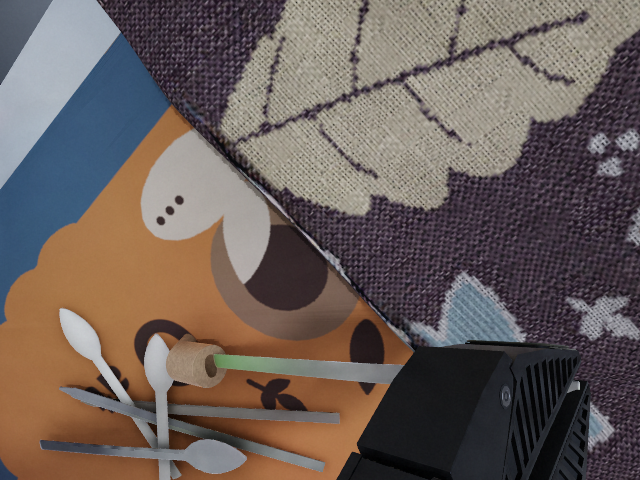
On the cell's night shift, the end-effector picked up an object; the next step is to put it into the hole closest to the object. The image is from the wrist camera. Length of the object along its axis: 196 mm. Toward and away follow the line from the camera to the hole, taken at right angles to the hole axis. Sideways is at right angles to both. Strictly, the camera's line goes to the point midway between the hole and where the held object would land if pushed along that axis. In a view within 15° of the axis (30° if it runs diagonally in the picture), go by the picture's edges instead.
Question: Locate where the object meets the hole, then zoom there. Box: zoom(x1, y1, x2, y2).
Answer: zoom(160, 300, 260, 400)
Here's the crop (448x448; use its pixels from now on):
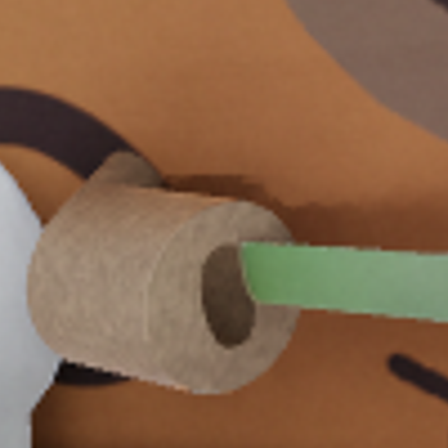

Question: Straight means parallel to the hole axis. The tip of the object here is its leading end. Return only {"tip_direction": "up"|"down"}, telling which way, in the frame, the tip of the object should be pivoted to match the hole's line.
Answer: {"tip_direction": "up"}

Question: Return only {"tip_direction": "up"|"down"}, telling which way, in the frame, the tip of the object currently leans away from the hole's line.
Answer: {"tip_direction": "down"}

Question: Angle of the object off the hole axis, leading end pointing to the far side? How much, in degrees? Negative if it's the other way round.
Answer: 2.2

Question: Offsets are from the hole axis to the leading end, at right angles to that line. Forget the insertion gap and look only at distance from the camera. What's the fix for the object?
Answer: Move it away from the camera.

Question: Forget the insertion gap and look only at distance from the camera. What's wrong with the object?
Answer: Too close to the camera.
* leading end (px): (249, 272)
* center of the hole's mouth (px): (227, 296)
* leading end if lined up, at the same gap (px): (255, 301)
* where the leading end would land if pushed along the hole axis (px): (222, 267)
